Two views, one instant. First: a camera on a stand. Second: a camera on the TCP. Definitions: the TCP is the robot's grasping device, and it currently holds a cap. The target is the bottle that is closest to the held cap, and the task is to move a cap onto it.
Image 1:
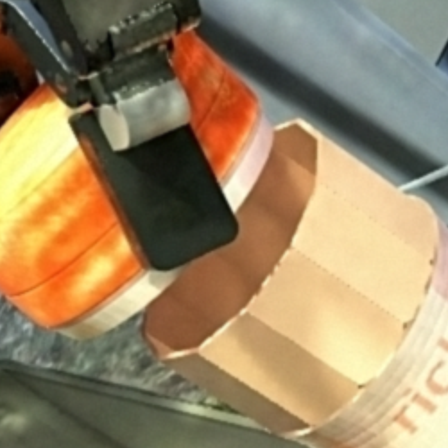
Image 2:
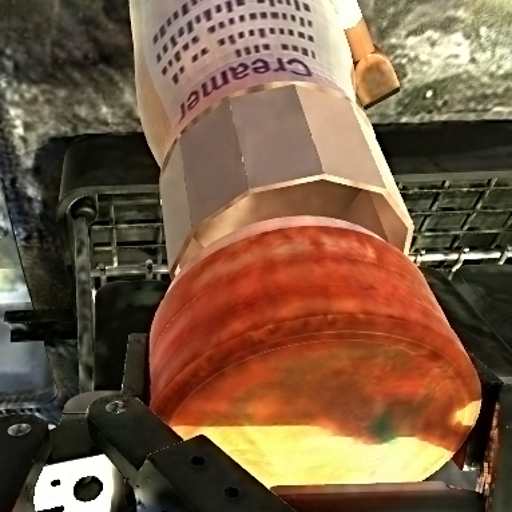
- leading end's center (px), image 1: [169, 227]

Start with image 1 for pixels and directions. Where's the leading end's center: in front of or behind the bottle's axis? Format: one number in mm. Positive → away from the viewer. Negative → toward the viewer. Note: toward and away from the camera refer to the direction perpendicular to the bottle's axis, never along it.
1.9

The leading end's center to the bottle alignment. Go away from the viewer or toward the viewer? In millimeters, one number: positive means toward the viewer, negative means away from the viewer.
1.9

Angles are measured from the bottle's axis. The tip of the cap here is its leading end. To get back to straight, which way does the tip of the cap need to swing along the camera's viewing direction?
Away from the camera
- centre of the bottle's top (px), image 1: [230, 236]
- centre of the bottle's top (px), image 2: [289, 270]
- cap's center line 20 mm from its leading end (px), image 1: [106, 169]
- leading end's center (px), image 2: [283, 322]
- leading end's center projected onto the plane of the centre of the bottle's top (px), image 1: [212, 256]
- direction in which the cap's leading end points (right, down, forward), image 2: [-0.02, -0.72, 0.69]
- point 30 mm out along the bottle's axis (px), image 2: [313, 364]
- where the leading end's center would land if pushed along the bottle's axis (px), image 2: [274, 284]
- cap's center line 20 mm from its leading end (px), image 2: [295, 379]

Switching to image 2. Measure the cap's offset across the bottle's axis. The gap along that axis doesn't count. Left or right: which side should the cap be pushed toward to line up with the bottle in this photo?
right

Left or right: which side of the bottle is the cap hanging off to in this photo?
left
